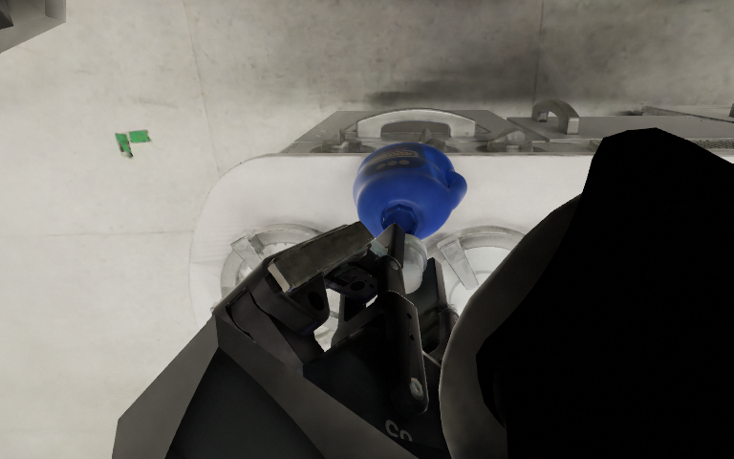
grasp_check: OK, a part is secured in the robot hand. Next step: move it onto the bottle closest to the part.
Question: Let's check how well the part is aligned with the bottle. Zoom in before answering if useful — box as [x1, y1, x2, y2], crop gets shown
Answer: [330, 200, 470, 340]
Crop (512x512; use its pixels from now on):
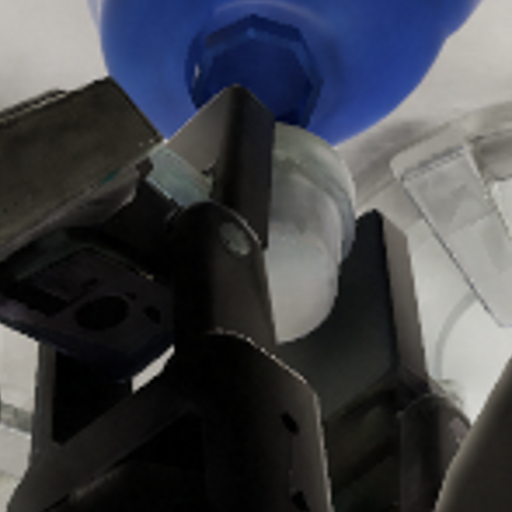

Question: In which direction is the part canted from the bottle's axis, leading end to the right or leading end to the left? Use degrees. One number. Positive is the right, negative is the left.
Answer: 1

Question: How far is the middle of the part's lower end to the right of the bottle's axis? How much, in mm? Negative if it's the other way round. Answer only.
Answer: 2

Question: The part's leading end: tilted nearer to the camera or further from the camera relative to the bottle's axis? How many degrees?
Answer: Nearer, 7 degrees

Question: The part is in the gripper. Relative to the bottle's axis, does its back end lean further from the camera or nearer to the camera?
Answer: Further

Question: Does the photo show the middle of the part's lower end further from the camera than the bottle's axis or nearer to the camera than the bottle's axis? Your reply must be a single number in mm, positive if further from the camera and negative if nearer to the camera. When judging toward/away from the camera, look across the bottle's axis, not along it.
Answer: 12
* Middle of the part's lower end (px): (269, 192)
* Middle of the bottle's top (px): (256, 91)
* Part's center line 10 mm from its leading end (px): (268, 231)
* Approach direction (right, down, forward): [0.08, -0.38, 0.92]
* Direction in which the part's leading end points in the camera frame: [0.10, -0.50, 0.86]
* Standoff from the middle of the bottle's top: 11 mm
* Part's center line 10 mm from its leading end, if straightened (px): (269, 223)
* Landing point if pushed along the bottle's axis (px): (269, 162)
